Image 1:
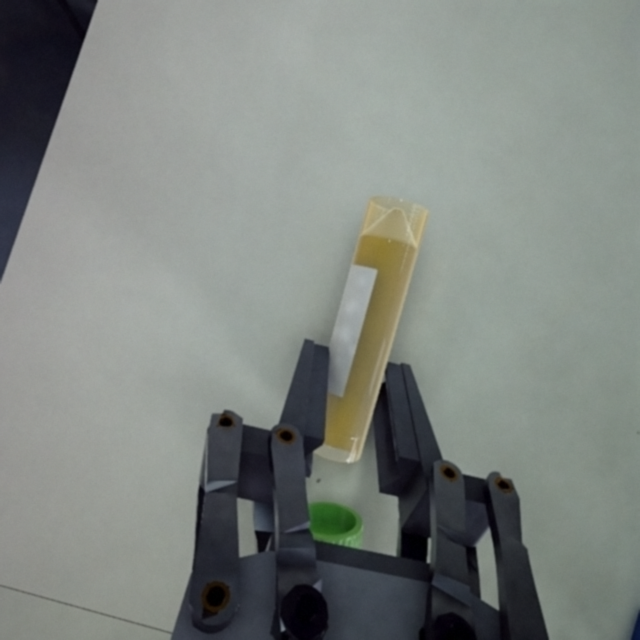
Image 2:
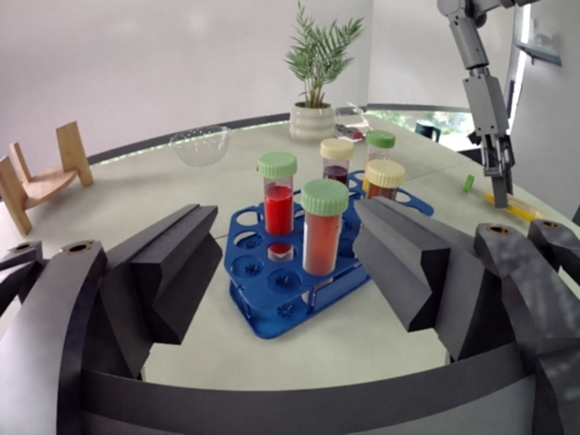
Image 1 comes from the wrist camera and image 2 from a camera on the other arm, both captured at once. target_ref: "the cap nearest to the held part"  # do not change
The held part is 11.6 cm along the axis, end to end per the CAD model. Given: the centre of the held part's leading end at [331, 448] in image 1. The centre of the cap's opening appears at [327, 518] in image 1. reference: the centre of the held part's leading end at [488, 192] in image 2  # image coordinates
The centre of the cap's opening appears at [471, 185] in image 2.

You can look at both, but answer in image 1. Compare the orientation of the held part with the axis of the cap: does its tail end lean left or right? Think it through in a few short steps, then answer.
Leading end at [331, 448]
50 mm back along its center line: [359, 347]
If it were straight, that would be at [338, 342]
The difference has a component of 21.5 px right
At about 2.17 px/mm, that's 21.5 / 2.17 = 9.9 mm
Its tail end leans asin(9.9 / 50) = 11° that way, so its leading end points left
=> right
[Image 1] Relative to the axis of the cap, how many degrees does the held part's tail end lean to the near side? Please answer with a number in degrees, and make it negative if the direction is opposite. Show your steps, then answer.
If it were straight, the held part would be seen about 71° from end-on
It's seen about 68° from end-on
Its tail end leans 71 - 68 = 3° to the near side, so its leading end points to the far side
=> 3
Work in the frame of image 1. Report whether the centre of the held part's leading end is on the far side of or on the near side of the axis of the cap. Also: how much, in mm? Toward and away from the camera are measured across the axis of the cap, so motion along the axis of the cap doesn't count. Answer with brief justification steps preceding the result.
Image 1: leading end at [331, 448], cap at [327, 518]
Image 2: leading end at [488, 192], cap at [471, 185]
Let g be the gap along the axis, d the offset away from image 1's camera, and s the offset to the right in image 1
s ≈ 0.2 mm
In image 1 it looks 29.8 mm out along the axis: 0.88 g + 0.47 d = 29.8
In image 2 it looks -1.8 mm across the axis (down is positive): 0.97 d + 0.25 s = -1.8
Solving: g = 34.9 mm, d = -1.9 mm
=> near side, 1.9 mm
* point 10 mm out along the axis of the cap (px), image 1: [328, 498]
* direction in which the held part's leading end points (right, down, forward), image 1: [-0.25, 0.96, 0.10]
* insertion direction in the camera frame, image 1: [-0.06, 1.00, 0.03]
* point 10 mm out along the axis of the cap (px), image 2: [476, 187]
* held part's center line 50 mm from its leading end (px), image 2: [511, 203]
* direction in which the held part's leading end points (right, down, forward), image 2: [-0.55, -0.43, 0.71]
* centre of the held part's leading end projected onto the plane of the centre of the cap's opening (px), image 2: [471, 184]
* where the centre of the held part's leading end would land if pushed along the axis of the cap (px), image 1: [327, 520]
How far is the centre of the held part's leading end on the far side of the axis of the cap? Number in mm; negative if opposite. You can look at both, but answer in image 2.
-0.7
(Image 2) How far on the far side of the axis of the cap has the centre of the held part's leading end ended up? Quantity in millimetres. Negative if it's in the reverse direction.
-0.7
